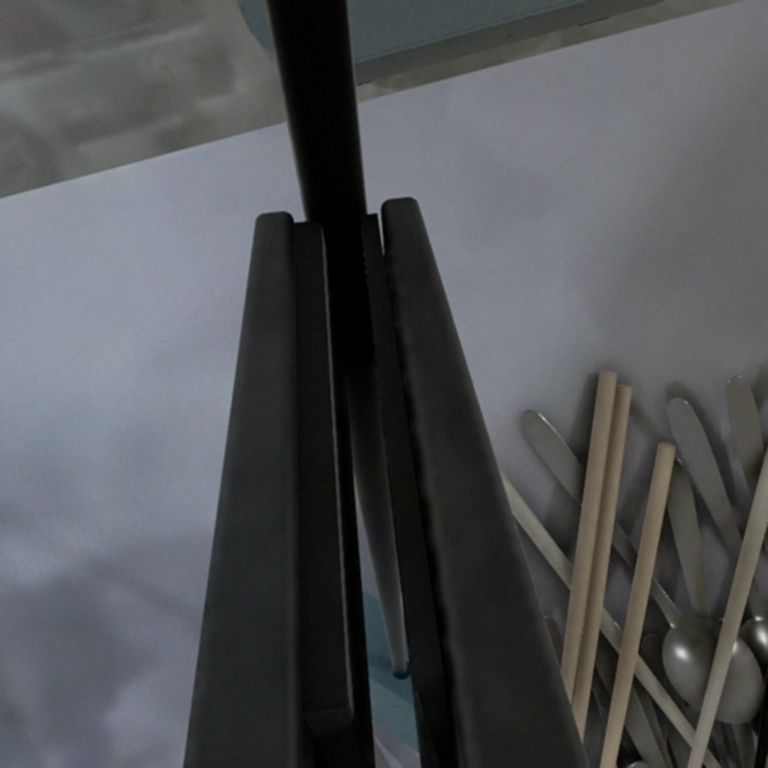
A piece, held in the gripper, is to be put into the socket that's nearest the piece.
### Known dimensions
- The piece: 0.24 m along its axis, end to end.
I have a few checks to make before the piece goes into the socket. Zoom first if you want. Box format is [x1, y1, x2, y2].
[340, 600, 440, 700]
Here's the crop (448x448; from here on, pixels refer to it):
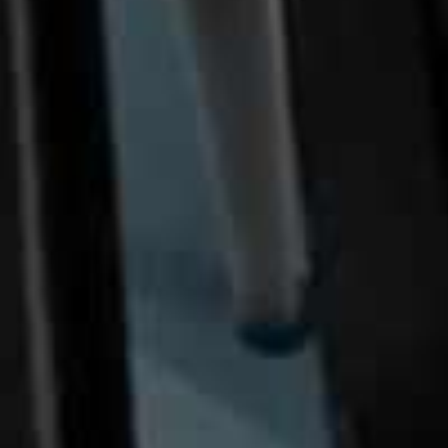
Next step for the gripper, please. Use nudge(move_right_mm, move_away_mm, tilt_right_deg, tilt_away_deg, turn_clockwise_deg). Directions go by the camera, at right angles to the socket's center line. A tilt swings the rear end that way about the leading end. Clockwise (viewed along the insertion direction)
nudge(0.5, 0.1, 0, 13, 0)
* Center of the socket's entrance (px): (276, 312)
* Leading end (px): (269, 305)
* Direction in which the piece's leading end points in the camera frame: [0.05, 0.57, 0.82]
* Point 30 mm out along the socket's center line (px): (251, 117)
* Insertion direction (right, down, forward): [0.08, 0.75, 0.66]
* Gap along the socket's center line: 1.6 mm
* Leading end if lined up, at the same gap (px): (274, 303)
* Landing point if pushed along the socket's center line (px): (270, 314)
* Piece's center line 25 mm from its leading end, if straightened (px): (248, 142)
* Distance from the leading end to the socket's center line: 0.5 mm
